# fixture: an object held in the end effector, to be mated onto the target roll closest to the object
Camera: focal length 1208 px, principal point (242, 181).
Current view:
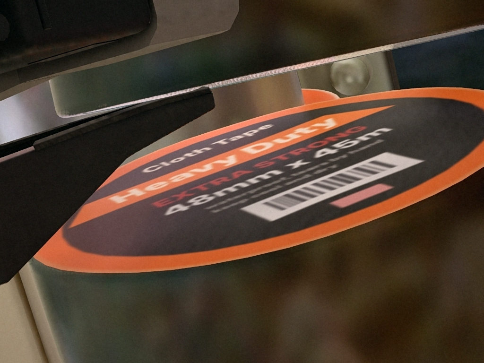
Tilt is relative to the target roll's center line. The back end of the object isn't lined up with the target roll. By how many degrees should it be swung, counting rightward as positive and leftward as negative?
-3°

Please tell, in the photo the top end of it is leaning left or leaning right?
right

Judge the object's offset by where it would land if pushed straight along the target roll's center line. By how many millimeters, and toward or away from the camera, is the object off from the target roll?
1.9 mm away from the camera.

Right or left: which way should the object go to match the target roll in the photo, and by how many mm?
Left, 16.0 mm

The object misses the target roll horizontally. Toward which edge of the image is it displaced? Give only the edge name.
right

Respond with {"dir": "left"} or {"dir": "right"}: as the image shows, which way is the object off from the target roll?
{"dir": "right"}

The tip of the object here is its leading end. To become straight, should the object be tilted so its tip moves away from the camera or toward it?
It should be tilted so its tip moves away from the camera.

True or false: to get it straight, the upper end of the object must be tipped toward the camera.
True
